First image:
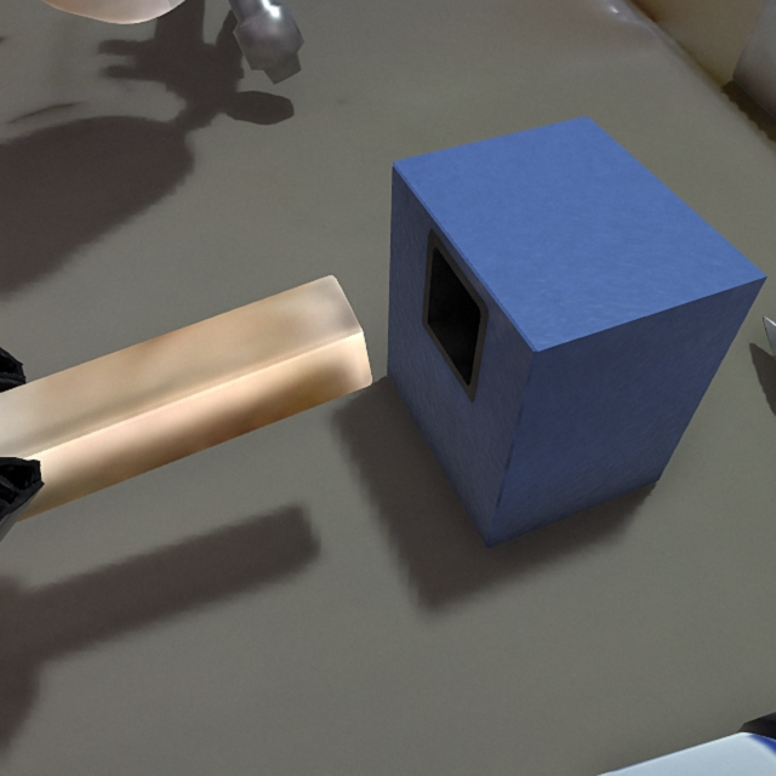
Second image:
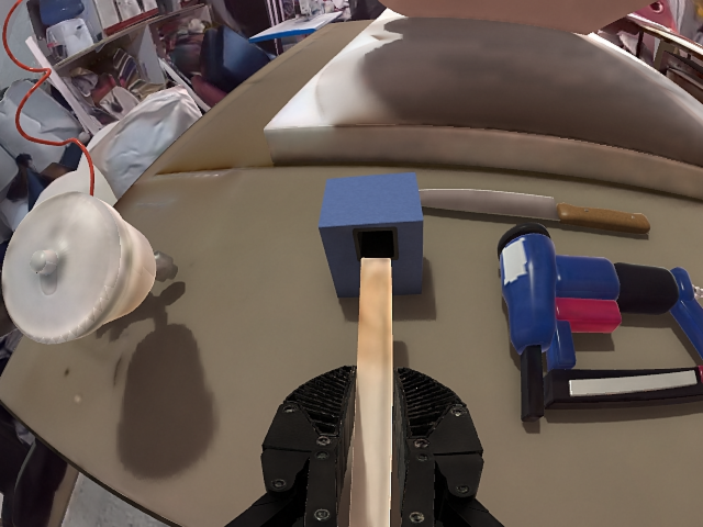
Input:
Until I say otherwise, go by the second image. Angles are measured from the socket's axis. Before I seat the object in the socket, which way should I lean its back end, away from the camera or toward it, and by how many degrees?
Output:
Toward the camera, by 8 degrees.
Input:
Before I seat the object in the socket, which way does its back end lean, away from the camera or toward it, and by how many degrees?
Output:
Away from the camera, by 8 degrees.
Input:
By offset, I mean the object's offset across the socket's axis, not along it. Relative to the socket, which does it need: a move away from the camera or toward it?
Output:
away
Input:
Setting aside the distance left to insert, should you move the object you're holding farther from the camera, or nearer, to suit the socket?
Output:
Farther
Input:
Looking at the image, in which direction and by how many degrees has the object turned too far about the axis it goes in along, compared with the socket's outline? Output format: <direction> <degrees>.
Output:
clockwise 3
